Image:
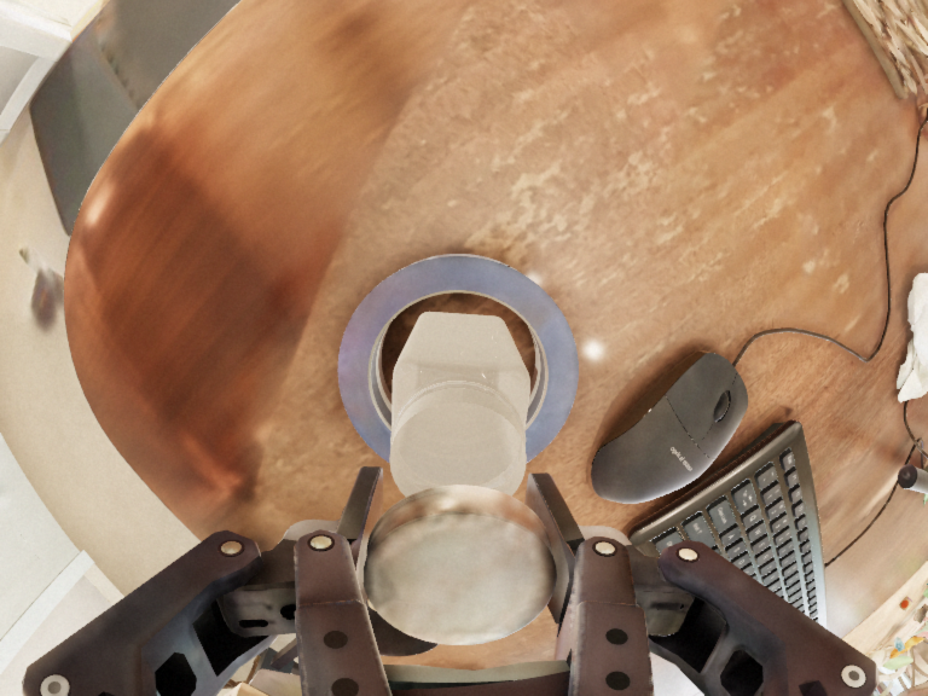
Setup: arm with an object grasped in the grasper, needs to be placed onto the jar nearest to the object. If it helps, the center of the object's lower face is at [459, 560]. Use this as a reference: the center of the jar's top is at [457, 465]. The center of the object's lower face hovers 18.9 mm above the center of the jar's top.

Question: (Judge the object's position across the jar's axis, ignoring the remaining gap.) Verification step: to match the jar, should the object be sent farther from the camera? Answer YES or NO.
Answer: NO
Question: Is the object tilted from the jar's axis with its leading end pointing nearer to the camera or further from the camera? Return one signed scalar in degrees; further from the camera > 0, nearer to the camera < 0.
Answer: +3.7
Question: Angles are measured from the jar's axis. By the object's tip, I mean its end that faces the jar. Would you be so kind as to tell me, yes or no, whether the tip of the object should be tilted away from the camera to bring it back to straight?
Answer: No
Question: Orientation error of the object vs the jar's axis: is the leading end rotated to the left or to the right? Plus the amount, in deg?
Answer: 0.4° left
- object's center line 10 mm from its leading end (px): [459, 588]
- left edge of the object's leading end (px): [367, 557]
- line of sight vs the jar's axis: 31.5°
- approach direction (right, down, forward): [-0.01, -0.26, 0.96]
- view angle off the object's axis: 40.9°
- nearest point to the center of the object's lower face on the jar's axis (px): [457, 508]
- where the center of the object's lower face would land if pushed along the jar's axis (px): [459, 514]
